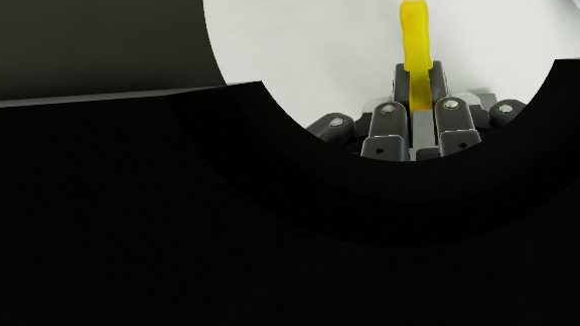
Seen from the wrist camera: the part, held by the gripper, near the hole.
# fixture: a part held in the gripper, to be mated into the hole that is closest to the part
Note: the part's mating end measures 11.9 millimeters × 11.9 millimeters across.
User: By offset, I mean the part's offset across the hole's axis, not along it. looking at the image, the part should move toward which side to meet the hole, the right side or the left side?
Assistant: the right side
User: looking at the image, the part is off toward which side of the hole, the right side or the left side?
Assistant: the left side
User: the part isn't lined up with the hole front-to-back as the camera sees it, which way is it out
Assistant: forward, toward the camera
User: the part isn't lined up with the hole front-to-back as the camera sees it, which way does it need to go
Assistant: back, away from the camera
